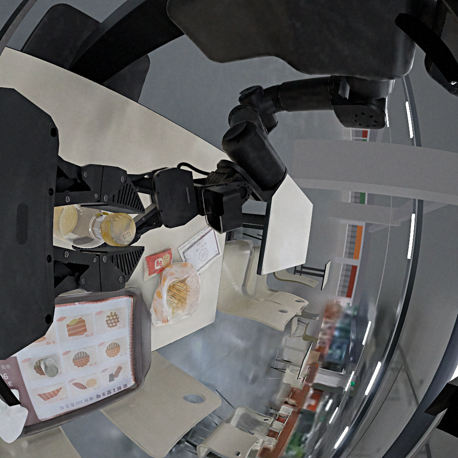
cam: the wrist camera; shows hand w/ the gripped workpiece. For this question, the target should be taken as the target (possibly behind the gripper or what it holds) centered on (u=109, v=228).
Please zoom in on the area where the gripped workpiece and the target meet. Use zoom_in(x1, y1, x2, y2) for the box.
zoom_in(60, 170, 160, 270)
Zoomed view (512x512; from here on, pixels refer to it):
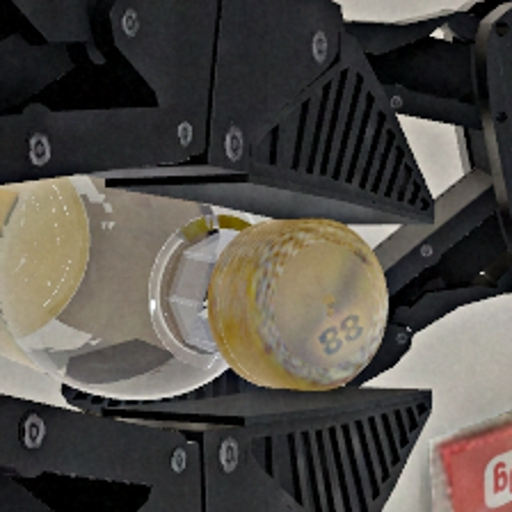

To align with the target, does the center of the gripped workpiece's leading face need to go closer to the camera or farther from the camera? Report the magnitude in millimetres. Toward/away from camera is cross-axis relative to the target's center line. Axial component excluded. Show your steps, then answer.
Leading end at [276, 303], target at [251, 300]
Gap along the axis ≈ 13.6 mm
Pushed straight on, it lands at [241, 296]
Its miss has a component of 10.5 px closer to the camera
Scale that way ≈ 4.3 px/mm
Offset = 10.5 / 4.3 = 2.4 mm
Answer: farther, 2.4 mm

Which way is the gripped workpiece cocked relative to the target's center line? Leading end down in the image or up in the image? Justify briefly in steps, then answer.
Leading end at [276, 303]
10 mm back along its center line: [304, 304]
If it were straight, that would be at [303, 309]
The difference has a component of 4.9 px up in the image
At about 5.64 px/mm, that's 4.9 / 5.64 = 0.9 mm
Its rear end leans asin(0.9 / 10) = 5° that way, so its leading end points down in the image
Answer: down
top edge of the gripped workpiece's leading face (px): [288, 221]
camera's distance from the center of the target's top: 23.5 cm
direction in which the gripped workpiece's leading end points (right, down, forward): [-0.88, -0.01, 0.48]
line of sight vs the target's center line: 30°
